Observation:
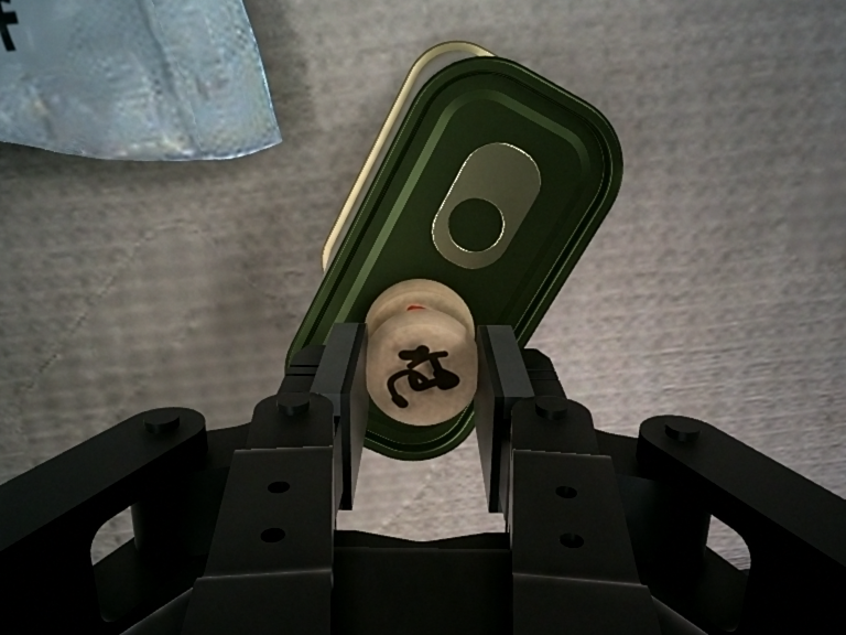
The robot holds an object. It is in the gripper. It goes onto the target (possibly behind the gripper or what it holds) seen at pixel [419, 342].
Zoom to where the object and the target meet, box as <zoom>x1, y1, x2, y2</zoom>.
<zoom>330, 250, 520, 440</zoom>
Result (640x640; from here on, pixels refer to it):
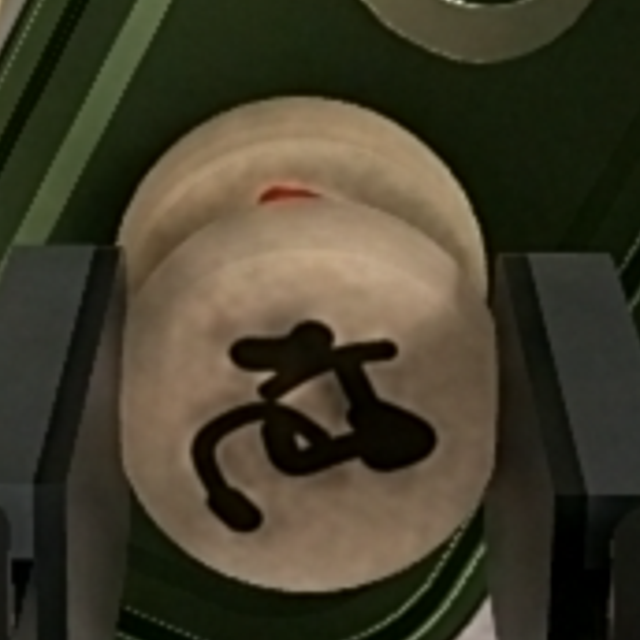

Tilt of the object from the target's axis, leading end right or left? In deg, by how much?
right, 1°

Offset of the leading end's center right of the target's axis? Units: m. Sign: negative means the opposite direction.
0.0003

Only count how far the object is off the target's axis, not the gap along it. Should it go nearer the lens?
Yes

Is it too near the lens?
No
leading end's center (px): [309, 359]
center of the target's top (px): [301, 312]
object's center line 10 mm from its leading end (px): [309, 431]
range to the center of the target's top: 16.7 cm
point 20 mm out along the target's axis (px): [308, 452]
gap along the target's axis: 0.0027 m
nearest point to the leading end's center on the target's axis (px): [302, 329]
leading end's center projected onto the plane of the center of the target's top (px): [308, 342]
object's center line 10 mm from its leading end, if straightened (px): [312, 428]
